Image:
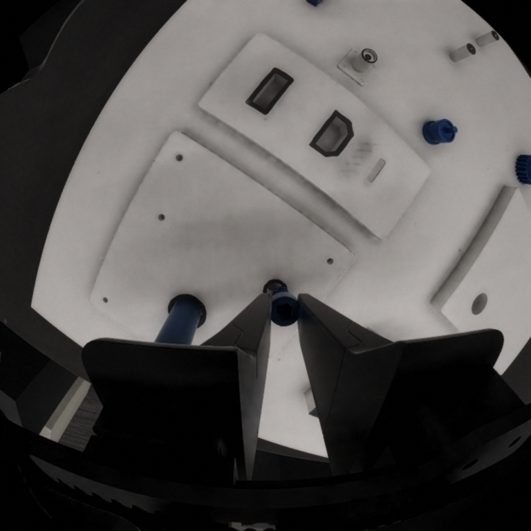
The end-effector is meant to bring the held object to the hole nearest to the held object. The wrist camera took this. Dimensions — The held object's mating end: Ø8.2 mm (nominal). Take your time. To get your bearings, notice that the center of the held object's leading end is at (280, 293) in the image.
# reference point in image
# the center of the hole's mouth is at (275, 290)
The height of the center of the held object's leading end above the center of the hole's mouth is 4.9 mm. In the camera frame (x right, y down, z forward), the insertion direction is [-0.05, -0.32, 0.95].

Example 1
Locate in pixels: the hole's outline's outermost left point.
(266, 292)
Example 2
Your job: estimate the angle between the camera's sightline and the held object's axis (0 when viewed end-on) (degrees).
15°
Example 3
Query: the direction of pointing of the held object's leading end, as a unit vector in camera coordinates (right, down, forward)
[0.00, -0.15, 0.99]
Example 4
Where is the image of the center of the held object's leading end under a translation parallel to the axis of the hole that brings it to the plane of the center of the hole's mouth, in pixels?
(279, 290)
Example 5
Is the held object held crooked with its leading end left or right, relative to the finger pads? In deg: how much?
Right, 1°
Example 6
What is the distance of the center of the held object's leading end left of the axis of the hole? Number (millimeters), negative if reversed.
-2.2
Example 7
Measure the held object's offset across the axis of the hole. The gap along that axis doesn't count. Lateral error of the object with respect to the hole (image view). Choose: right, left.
Right
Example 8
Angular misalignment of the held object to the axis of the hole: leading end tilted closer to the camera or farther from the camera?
Farther
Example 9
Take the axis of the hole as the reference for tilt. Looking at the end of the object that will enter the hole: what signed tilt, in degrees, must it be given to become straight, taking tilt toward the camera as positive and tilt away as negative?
10°
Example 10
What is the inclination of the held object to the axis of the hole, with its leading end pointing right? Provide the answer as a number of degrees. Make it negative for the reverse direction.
0
